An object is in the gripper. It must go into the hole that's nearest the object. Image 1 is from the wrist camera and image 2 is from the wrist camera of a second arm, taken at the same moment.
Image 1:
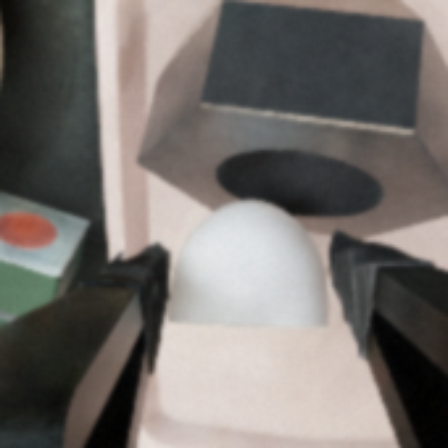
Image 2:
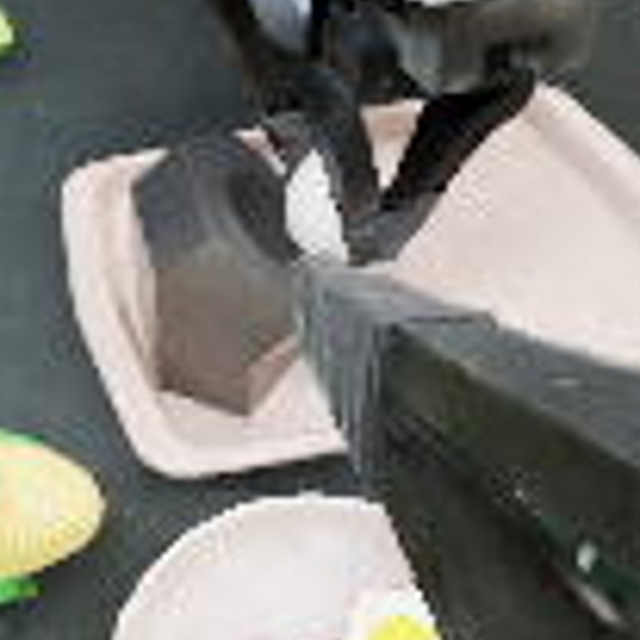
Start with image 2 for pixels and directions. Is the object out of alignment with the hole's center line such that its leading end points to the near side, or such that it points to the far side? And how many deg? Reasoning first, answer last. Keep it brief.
If it were straight, the object would be seen about 66° from end-on
It's seen about 79° from end-on
Its back end leans 79 - 66 = 13° to the far side, so its leading end points to the near side
Final answer: Near side, 13°
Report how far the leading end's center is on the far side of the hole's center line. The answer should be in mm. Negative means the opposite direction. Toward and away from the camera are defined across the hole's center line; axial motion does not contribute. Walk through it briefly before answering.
Image 2: leading end at [297, 242], hole at [272, 221]
Image 1: leading end at [251, 200], hole at [296, 187]
Let g be the gap along the axis, d the offset away from image 2's camera, and s the offset downward in image 2
s ≈ 10.1 mm
In image 2 it looks 1.8 mm out along the axis: 0.91 g + 0.41 d - 0.01 s = 1.8
In image 1 it looks -10.7 mm across the axis (right is positive): 0.65 d - 0.76 s = -10.7
Solving: g = 4.2 mm, d = -4.7 mm
Final answer: -4.7
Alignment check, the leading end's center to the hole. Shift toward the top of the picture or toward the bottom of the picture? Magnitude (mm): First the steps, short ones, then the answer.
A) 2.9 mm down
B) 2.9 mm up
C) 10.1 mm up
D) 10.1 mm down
Leading end at [297, 242], hole at [272, 221]
Gap along the axis ≈ 4.1 mm
Pushed straight in, it lands at [287, 249]
Its miss has a component of 31.8 px toward the bottom of the picture
Scale that way ≈ 3.16 px/mm
Offset = 31.8 / 3.16 = 10.1 mm
Final answer: C
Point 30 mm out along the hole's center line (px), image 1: [278, 308]
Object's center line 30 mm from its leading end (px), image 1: [247, 323]
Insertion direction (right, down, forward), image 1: [0.18, -0.93, 0.33]
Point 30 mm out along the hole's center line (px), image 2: [342, 165]
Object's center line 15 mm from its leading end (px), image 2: [335, 213]
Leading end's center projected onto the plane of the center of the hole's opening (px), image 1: [253, 185]
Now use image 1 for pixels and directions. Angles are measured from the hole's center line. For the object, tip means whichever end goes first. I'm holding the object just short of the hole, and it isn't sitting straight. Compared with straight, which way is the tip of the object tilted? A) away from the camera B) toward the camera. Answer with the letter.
B
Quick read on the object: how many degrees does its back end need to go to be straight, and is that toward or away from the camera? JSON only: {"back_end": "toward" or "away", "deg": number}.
{"back_end": "toward", "deg": 9}
